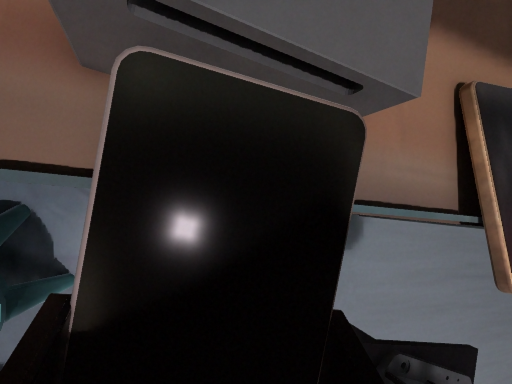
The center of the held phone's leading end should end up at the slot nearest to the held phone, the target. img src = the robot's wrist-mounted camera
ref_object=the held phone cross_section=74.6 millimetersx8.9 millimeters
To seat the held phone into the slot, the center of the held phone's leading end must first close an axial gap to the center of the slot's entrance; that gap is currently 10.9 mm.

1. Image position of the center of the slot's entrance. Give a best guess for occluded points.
(260, 54)
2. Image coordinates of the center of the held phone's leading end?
(258, 82)
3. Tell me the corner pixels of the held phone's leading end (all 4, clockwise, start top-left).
(131, 38), (365, 109), (349, 114), (136, 51)
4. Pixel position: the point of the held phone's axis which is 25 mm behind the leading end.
(242, 167)
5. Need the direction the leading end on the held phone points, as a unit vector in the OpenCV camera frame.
[0.19, -0.98, -0.02]
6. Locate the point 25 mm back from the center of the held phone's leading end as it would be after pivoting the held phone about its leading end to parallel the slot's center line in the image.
(243, 167)
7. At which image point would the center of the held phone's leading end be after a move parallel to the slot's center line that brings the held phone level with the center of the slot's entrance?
(264, 46)
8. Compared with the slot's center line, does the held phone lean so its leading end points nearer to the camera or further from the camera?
nearer
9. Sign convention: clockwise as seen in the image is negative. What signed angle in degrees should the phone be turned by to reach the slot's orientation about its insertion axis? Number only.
-5
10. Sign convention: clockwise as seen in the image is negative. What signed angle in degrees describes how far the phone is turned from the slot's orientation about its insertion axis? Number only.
5
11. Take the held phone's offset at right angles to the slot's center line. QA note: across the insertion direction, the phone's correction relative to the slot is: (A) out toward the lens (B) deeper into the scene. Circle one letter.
B
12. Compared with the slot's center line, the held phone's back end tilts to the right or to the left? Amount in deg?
left, 1°
